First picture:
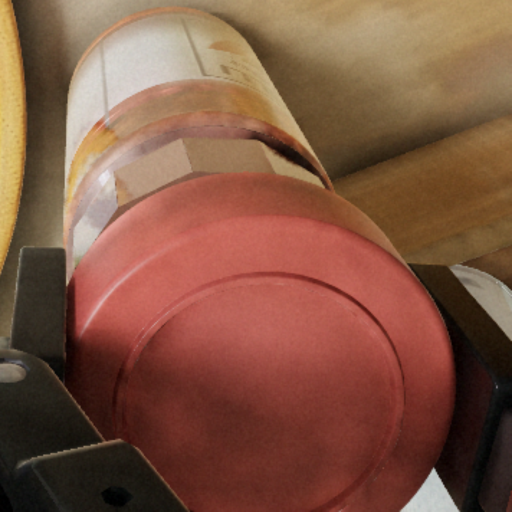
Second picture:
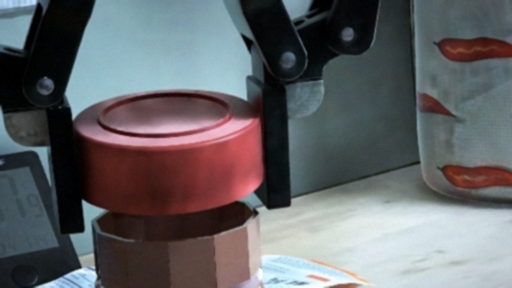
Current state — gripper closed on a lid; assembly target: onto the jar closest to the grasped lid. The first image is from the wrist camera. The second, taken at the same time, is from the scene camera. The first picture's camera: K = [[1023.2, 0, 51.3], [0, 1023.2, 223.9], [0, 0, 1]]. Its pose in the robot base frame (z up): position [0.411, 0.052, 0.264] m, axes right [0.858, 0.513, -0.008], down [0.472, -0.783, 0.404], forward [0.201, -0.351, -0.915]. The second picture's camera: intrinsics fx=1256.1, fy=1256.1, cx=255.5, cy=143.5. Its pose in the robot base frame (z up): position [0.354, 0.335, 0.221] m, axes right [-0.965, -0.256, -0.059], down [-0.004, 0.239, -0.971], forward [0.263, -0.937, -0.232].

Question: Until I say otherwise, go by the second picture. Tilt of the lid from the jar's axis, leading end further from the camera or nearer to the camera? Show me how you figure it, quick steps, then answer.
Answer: Leading end at (169, 178)
20 mm back along its center line: (165, 114)
If it were straight, that would be at (164, 112)
The difference has a component of 1.5 px nearer to the camera
At about 0.7 px/mm, that's 1.5 / 0.7 = 2.1 mm
Its rear end leans asin(2.1 / 20) = 6° that way, so its leading end points further from the camera
So: further
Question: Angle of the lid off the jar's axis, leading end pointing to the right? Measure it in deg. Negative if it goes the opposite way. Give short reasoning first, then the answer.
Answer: Leading end at (169, 178)
20 mm back along its center line: (165, 114)
If it were straight, that would be at (164, 112)
The difference has a component of 1.1 px to the right
At about 3.44 px/mm, that's 1.1 / 3.44 = 0.3 mm
Its rear end leans asin(0.3 / 20) = 1° that way, so its leading end points to the left
So: -1
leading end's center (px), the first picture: (235, 347)
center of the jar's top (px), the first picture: (219, 309)
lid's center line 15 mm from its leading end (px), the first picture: (253, 392)
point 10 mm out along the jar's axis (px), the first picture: (228, 340)
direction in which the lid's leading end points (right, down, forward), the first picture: [0.00, -0.30, 0.95]
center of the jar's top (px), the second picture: (175, 216)
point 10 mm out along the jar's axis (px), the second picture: (172, 184)
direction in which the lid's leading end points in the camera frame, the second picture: [0.03, 0.94, 0.33]
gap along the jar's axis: 11.7 mm
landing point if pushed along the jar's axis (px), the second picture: (172, 216)
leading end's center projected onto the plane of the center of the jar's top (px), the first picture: (224, 311)
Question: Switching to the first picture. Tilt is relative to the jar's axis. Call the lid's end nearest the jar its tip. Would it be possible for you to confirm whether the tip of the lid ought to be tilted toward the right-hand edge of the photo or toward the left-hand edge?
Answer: It ought to be tilted toward the right-hand edge.
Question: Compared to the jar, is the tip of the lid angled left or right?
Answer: Left.
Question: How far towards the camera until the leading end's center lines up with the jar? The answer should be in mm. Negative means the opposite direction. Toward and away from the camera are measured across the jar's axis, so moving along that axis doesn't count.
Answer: 0.5
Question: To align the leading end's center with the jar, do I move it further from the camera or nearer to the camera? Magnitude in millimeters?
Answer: nearer, 0.5 mm
